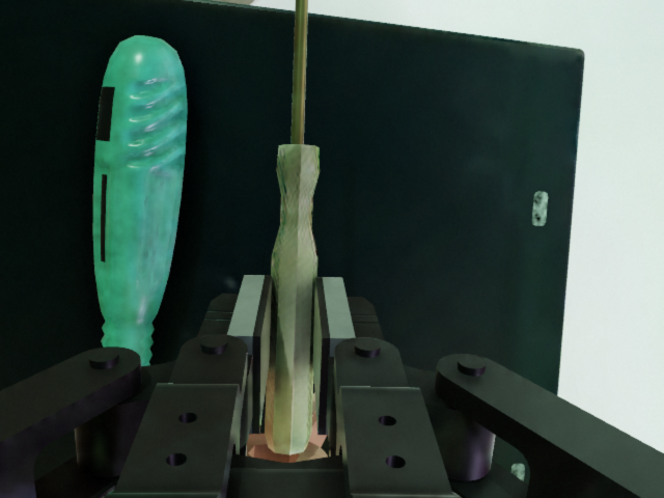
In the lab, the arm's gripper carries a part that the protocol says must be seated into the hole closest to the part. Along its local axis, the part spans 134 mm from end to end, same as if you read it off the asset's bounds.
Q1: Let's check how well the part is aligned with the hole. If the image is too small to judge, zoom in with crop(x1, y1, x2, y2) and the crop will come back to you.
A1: crop(160, 250, 380, 470)
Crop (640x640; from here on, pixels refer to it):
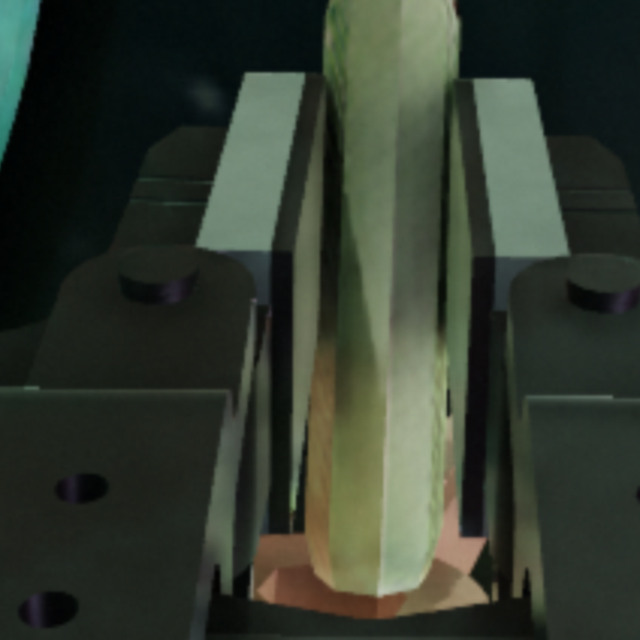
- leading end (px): (372, 572)
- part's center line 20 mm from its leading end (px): (378, 346)
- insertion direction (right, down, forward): [-0.11, 0.99, 0.08]
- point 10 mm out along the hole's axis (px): (344, 483)
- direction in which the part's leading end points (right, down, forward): [-0.03, 1.00, 0.06]
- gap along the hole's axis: 2.1 mm
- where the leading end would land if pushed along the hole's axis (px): (369, 596)
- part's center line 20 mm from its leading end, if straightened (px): (396, 348)
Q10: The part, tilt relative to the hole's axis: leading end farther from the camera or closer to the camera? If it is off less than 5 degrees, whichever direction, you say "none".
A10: none
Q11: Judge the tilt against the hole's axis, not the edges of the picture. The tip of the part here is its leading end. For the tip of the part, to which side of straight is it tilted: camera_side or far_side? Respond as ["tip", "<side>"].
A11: ["tip", "camera_side"]
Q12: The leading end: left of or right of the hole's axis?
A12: right
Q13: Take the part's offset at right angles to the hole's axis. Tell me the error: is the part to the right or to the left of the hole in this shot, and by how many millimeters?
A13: To the right, 3.2 millimeters
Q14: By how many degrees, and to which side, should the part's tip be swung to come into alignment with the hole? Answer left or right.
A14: 4.4 degrees, left
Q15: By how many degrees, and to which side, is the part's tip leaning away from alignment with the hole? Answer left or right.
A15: 4.4 degrees, right
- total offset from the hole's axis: 3.2 mm
